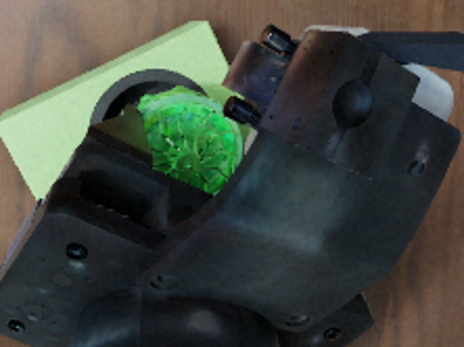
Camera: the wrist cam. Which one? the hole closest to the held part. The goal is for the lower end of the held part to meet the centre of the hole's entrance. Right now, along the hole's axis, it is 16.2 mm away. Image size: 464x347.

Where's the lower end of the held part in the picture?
(175, 138)
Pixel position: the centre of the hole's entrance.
(154, 134)
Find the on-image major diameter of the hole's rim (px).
108 px
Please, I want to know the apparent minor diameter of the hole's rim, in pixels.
103 px
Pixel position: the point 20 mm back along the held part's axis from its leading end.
(182, 153)
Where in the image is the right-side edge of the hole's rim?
(207, 131)
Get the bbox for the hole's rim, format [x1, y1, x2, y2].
[100, 80, 207, 184]
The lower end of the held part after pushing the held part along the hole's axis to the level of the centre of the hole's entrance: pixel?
(168, 130)
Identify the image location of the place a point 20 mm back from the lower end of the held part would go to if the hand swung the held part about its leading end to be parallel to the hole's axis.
(185, 149)
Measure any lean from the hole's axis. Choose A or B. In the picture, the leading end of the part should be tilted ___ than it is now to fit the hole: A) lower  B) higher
A
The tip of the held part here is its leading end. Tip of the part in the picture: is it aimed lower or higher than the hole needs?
higher
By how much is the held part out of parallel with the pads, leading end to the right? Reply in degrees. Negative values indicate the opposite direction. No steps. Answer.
0
